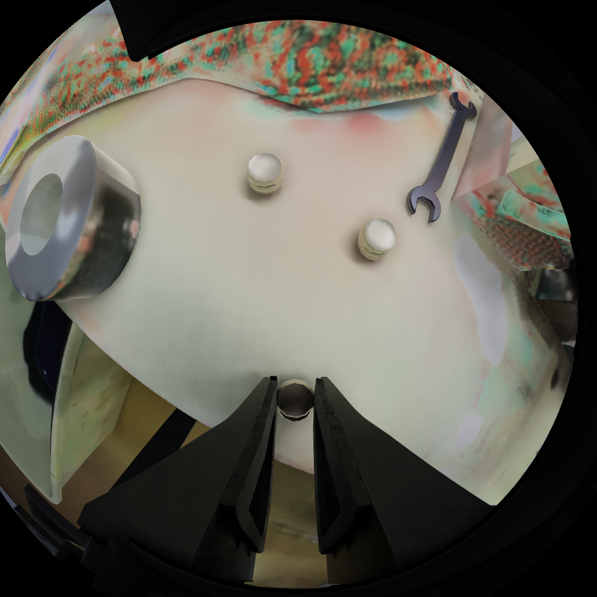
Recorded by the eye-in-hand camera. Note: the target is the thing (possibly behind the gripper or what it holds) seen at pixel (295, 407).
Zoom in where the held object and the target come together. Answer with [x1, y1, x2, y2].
[230, 330, 350, 450]
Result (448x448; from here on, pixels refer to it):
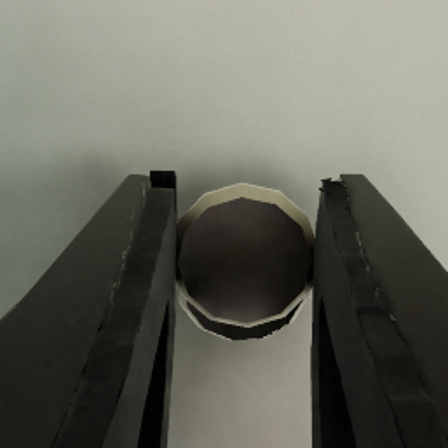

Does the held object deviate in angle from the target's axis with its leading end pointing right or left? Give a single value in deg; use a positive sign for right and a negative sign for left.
1.8

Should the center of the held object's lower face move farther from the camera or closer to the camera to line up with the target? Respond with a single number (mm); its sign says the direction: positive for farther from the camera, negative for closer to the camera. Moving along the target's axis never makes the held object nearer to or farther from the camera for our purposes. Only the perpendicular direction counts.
7

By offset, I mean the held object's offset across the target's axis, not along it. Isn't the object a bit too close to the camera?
Yes

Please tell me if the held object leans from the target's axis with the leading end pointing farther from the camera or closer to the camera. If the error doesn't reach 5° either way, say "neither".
farther
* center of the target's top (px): (244, 290)
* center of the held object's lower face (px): (244, 251)
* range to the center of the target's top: 11.2 cm
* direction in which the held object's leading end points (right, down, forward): [-0.02, 0.16, 0.99]
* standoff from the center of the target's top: 4 mm
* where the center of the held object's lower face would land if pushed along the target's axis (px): (242, 235)
